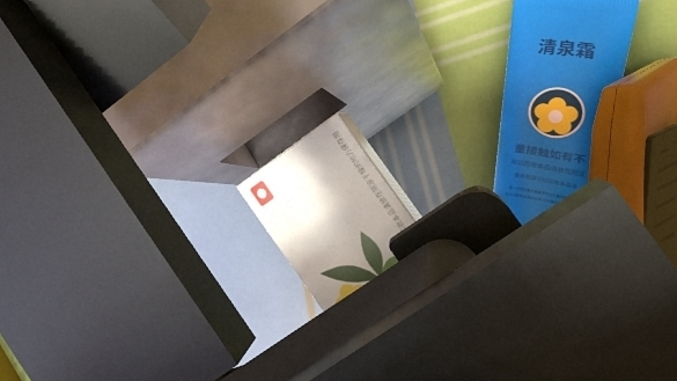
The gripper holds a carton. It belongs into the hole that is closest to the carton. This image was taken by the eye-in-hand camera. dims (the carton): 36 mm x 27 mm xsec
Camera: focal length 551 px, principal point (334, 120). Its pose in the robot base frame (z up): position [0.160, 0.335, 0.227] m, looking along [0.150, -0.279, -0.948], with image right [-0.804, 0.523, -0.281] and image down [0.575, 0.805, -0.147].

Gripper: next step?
Swing the carton's tail end 4° to the left and 13° nearer to the camera, pivoting on its leading end. Roll it 3° anticlockwise, as seen from its tail end. Then slide it straight in.
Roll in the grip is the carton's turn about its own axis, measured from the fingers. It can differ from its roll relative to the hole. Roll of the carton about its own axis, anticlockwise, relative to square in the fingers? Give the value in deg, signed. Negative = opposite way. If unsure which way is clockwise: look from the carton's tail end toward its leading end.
-3
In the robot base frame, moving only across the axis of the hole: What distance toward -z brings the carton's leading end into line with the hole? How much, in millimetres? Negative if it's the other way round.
0
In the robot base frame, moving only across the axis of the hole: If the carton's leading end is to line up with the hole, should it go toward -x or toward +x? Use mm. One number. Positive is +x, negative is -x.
0
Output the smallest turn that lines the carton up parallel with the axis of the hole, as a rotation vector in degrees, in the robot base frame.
[13, 0, -1]
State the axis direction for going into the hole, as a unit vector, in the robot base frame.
[0.00, -1.00, 0.00]
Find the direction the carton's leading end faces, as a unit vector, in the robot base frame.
[0.01, -0.97, 0.23]
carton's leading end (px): (294, 146)
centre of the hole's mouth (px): (287, 131)
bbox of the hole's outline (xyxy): [218, 87, 347, 168]
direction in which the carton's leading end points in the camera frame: [-0.58, -0.81, 0.06]
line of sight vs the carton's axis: 87°
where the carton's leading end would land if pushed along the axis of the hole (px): (285, 132)
